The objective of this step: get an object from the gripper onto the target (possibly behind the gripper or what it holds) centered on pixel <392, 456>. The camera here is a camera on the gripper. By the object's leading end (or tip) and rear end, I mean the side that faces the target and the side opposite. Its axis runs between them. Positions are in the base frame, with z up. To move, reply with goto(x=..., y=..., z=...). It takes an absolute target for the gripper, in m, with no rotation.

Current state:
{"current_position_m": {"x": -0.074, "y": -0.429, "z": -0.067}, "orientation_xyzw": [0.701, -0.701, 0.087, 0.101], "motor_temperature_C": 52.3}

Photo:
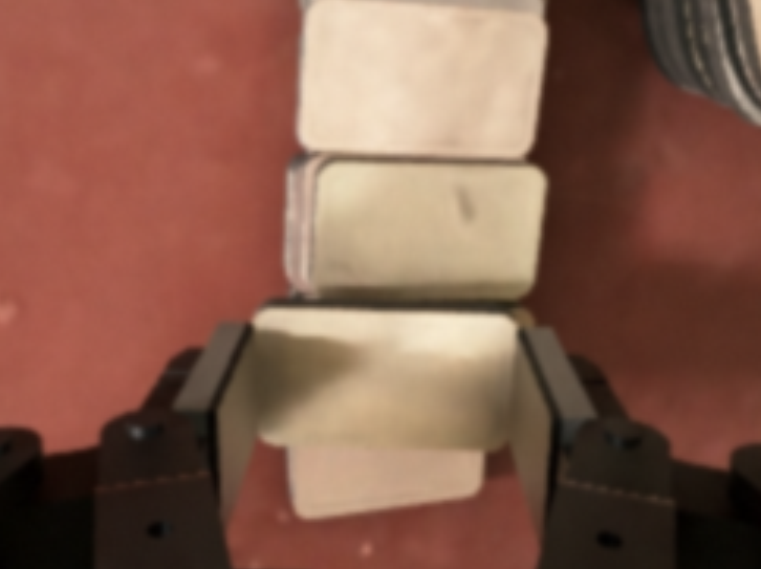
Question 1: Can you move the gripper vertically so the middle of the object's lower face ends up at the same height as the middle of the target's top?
goto(x=-0.074, y=-0.429, z=-0.101)
